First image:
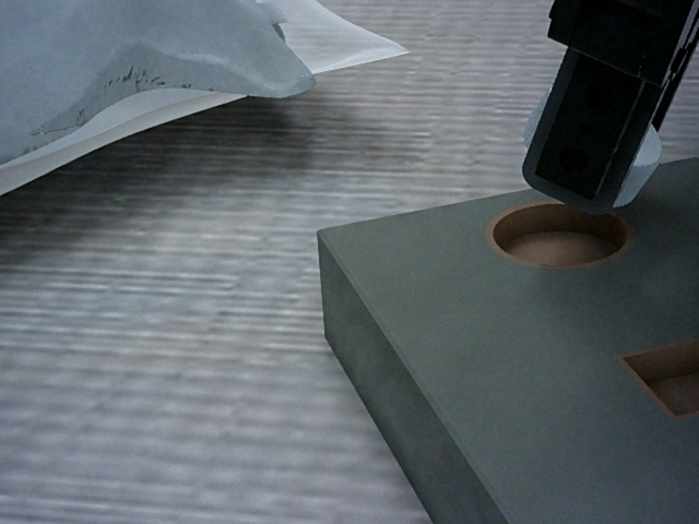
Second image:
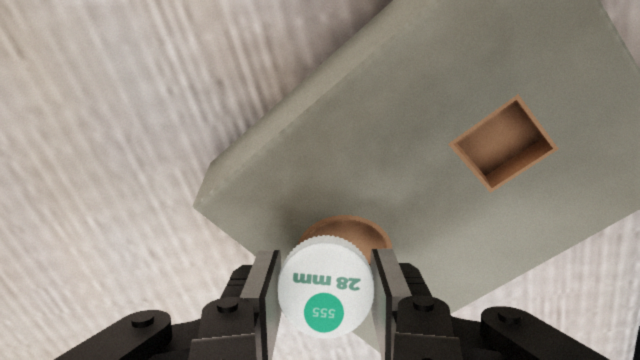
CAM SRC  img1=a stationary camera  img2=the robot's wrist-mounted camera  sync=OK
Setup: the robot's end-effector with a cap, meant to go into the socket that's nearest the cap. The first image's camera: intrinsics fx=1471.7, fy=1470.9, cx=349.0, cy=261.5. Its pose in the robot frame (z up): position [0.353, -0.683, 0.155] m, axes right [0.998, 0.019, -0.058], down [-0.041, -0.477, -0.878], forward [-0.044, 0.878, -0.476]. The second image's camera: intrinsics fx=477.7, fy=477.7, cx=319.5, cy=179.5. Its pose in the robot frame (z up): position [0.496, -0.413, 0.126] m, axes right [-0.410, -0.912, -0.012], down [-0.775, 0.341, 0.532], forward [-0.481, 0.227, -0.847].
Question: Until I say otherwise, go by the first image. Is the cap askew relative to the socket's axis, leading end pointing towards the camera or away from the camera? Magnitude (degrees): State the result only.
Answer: Away, 10°
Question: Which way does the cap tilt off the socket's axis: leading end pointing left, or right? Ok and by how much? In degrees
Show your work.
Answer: Leading end at [579, 160]
10 mm back along its center line: [602, 129]
If it were straight, that would be at [580, 120]
The difference has a component of 22.3 px right
At about 4.37 px/mm, that's 22.3 / 4.37 = 5.1 mm
Its back end leans asin(5.1 / 10) = 31° that way, so its leading end points left
Answer: Left, 31°
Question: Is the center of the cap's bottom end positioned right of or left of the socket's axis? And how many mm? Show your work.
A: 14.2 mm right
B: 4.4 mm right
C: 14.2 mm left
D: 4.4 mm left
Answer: Leading end at [579, 160], socket at [559, 233]
Gap along the axis ≈ 16.5 mm
Pushed straight in, it lands at [578, 222]
Its miss has a component of 18.4 px right
Scale that way ≈ 4.22 px/mm
Offset = 18.4 / 4.22 = 4.4 mm
Answer: B
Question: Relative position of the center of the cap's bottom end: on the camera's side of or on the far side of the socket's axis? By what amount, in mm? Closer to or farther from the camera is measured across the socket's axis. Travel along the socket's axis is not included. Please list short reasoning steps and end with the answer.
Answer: The first image: leading end at [579, 160], socket at [559, 233]
The second image: leading end at [326, 280], socket at [344, 254]
Let g be the gap along the axis, d the offset away from the first image's camera, and s the offset to the right in the first image
s ≈ 4.4 mm
In the first image it looks 17.2 mm out along the axis: 0.89 g + 0.46 d = 17.2
In the second image it looks -6.6 mm across the axis (right is positive): -0.97 d - 0.24 s = -6.6
Solving: g = 16.4 mm, d = 5.7 mm
Answer: Far side, 5.7 mm
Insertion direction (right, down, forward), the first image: [0.06, 0.88, 0.48]
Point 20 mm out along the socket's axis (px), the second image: [346, 294]
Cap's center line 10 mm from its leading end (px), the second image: [325, 287]
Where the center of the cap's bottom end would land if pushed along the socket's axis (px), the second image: [326, 248]
